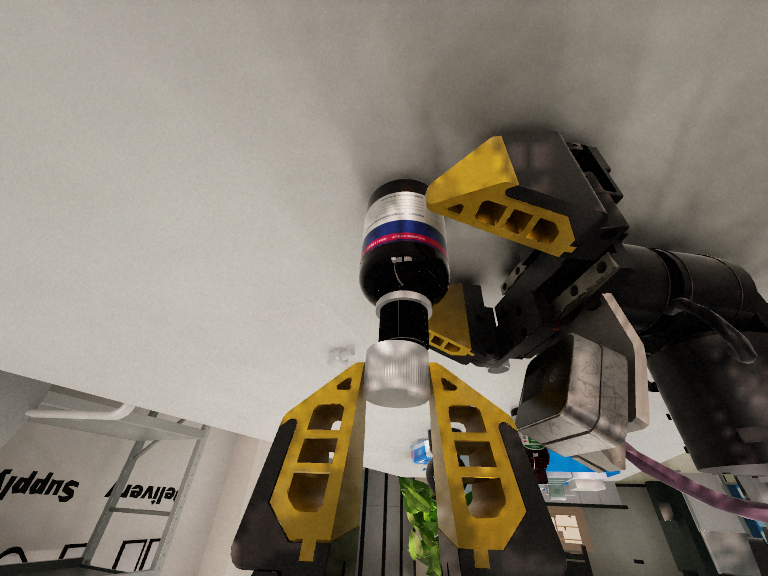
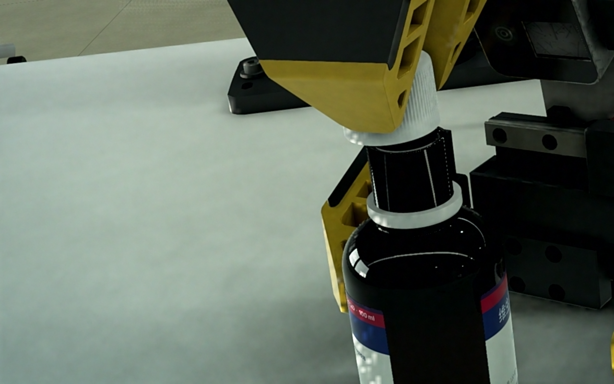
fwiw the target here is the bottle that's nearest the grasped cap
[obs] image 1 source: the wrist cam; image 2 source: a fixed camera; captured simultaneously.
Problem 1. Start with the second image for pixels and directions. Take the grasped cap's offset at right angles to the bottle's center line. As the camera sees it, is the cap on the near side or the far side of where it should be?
the near side

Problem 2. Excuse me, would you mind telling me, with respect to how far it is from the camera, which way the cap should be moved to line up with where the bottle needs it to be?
Farther from the camera

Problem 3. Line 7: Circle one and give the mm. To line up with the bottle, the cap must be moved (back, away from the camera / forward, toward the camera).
Back, away from the camera, 1.4 mm

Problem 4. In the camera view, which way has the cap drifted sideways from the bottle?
To the left

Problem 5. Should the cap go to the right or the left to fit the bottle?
It should go to the right.

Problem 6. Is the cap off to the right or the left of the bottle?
It's off to the left.
